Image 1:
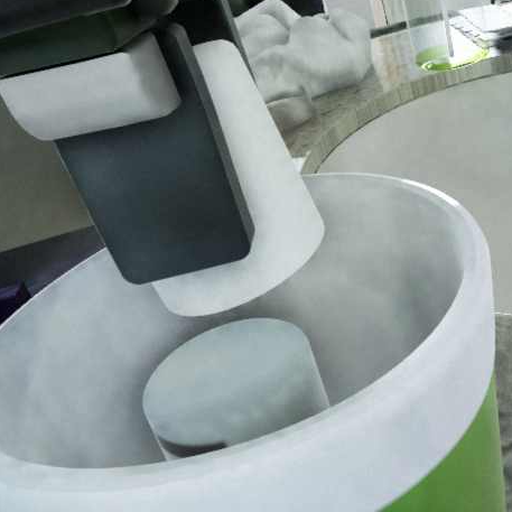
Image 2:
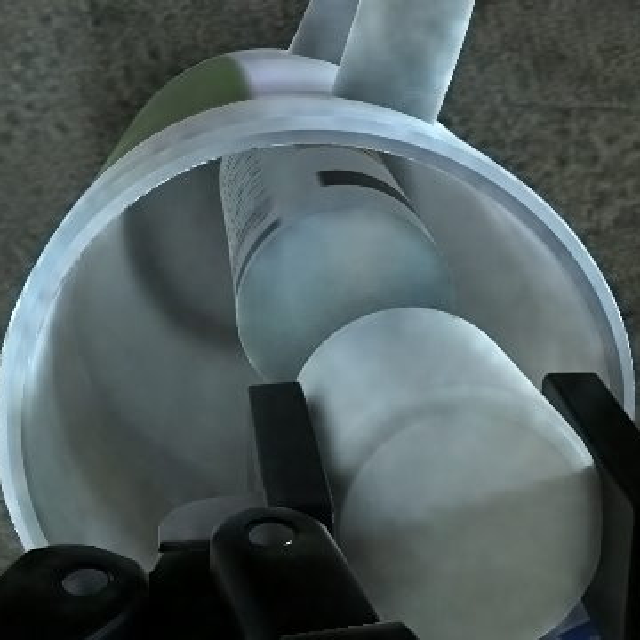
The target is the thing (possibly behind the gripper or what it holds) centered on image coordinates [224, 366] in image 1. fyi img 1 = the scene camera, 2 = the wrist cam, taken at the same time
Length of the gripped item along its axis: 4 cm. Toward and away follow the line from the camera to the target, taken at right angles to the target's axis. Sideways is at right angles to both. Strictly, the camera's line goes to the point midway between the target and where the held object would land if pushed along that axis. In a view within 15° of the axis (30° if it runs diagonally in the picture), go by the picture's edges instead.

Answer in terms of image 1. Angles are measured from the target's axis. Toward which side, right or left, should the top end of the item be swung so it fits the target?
right
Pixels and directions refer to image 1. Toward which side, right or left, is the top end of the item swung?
left
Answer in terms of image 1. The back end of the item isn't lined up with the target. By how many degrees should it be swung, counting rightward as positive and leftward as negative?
+8.1°
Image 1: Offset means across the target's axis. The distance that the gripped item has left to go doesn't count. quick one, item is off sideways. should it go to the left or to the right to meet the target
to the left
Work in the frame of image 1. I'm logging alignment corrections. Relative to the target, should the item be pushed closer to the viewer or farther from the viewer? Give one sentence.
It should be pushed closer to the viewer.
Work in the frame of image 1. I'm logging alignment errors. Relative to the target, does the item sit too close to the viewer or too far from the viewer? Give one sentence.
It sits too far from the viewer.
